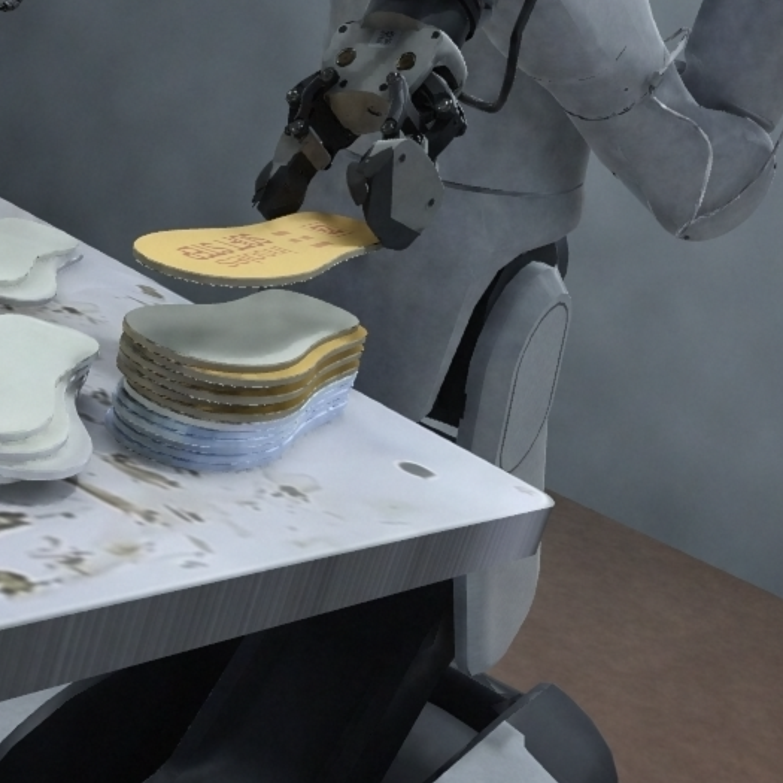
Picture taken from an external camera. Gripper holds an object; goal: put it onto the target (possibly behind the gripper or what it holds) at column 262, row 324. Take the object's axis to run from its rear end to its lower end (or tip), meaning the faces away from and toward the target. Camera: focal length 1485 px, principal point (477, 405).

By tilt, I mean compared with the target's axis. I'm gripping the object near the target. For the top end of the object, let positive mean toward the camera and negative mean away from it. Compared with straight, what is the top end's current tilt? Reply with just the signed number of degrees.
2
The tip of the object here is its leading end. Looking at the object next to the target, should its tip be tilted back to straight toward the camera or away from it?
Its tip should be tilted back toward the camera.
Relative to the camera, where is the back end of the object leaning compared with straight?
Toward the camera
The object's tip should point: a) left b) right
a
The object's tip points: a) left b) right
b
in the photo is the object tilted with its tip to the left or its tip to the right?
right
